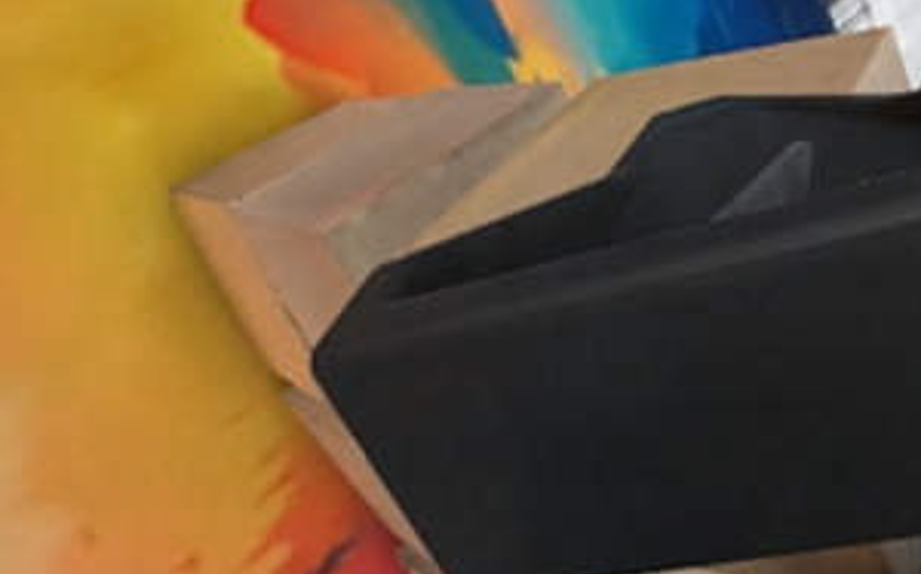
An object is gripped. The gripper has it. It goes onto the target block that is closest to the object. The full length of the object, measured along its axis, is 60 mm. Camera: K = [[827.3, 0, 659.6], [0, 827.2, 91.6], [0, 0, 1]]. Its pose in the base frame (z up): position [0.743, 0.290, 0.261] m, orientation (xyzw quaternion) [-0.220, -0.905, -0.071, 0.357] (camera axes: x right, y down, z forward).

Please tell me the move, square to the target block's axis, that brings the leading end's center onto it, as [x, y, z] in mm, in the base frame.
[-1.4, 1.9, 0.0]
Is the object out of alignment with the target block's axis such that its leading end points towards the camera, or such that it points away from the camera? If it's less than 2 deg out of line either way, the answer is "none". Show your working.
If it were straight, the object would be seen about 38° from end-on
It's seen about 49° from end-on
Its tail end leans 49 - 38 = 11° away from the camera, so its leading end points towards the camera
Answer: towards
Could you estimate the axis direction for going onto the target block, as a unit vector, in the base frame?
[0.00, 0.00, -1.00]
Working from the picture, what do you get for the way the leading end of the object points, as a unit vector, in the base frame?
[0.24, -0.01, -0.97]
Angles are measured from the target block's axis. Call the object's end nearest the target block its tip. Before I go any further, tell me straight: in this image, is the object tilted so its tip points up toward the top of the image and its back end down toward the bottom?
No
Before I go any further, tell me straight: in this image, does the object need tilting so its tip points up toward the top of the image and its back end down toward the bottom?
Yes
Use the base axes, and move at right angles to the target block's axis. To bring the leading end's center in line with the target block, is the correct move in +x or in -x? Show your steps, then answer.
Move down in the image ≈ 0.3 mm, along [0.72, 0.69, 0.00]
Move away from the camera ≈ 2.4 mm, along [-0.69, 0.72, 0.00]
x: 0.3 × 0.72 + 2.4 × -0.69 = -1.4 mm
Answer: -x
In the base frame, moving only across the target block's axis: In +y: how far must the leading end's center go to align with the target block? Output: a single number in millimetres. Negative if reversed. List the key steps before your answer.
Move down in the image ≈ 0.3 mm, along [0.72, 0.69, 0.00]
Move away from the camera ≈ 2.4 mm, along [-0.69, 0.72, 0.00]
y: 0.3 × 0.69 + 2.4 × 0.72 = 1.9 mm
Answer: 1.9
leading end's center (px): (577, 289)
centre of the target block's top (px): (520, 276)
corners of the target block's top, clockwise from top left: (319, 235), (560, 77), (665, 306), (475, 496)
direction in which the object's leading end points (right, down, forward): [-0.82, 0.13, 0.56]
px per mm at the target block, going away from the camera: 4.1
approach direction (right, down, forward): [-0.68, 0.03, 0.73]
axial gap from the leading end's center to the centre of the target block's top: 22.2 mm
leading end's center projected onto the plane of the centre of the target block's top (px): (510, 272)
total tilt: 14 deg
